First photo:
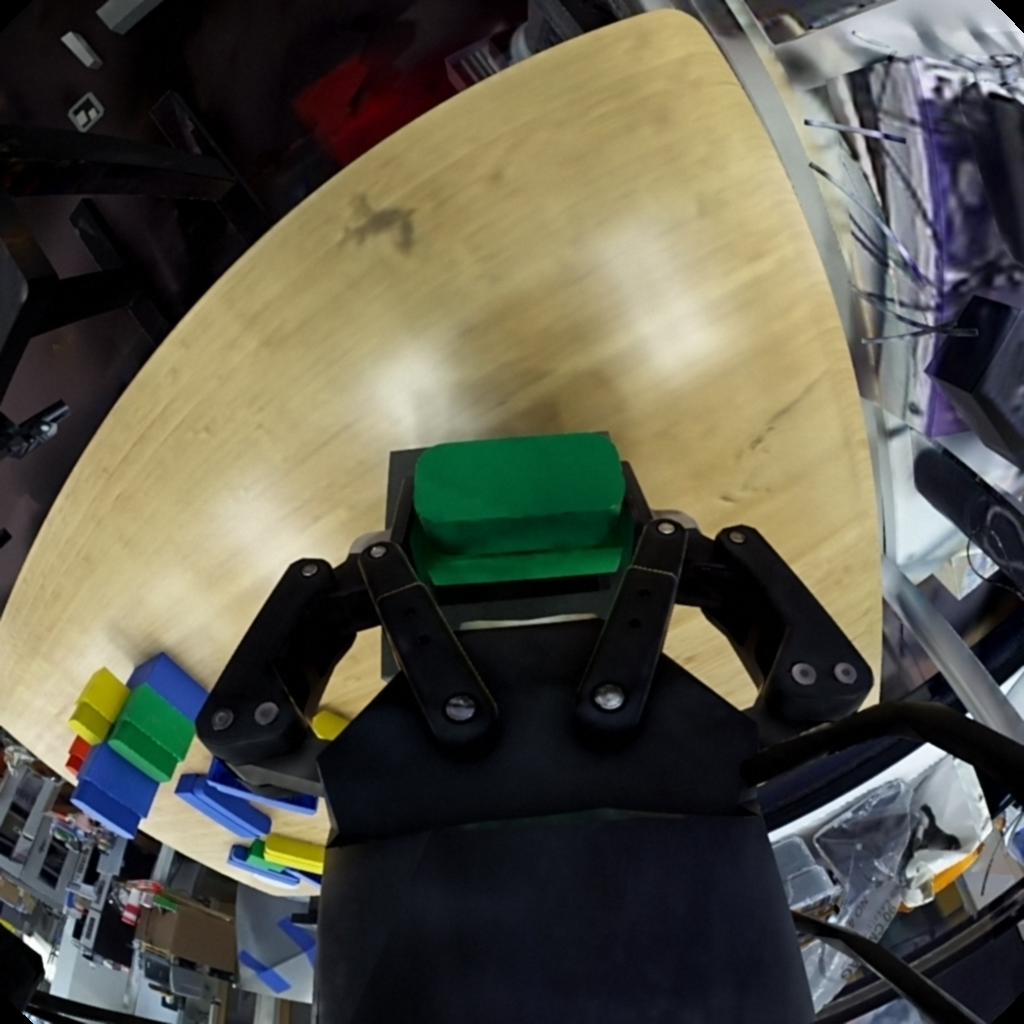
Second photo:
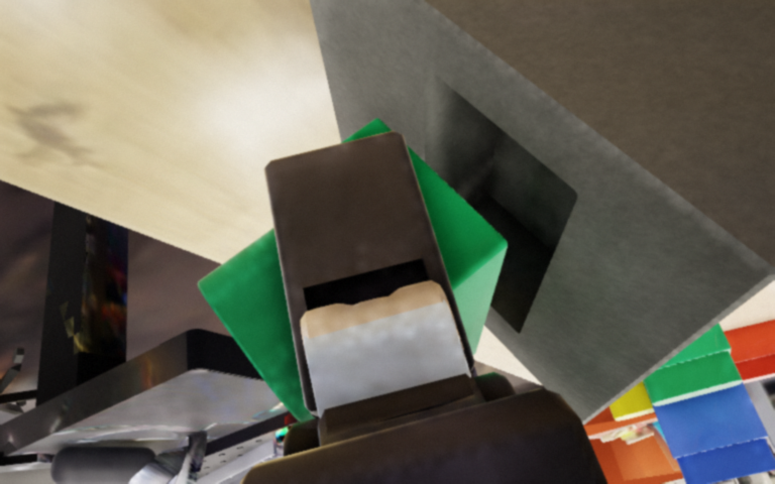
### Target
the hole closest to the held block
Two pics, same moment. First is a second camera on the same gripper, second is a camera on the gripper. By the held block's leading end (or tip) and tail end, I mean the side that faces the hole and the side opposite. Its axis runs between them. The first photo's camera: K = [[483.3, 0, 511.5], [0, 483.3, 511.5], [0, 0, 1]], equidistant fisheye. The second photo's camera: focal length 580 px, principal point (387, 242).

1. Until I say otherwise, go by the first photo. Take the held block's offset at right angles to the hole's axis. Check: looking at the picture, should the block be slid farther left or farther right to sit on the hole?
Farther left
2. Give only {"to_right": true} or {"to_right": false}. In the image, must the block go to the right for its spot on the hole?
{"to_right": false}
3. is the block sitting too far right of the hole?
yes
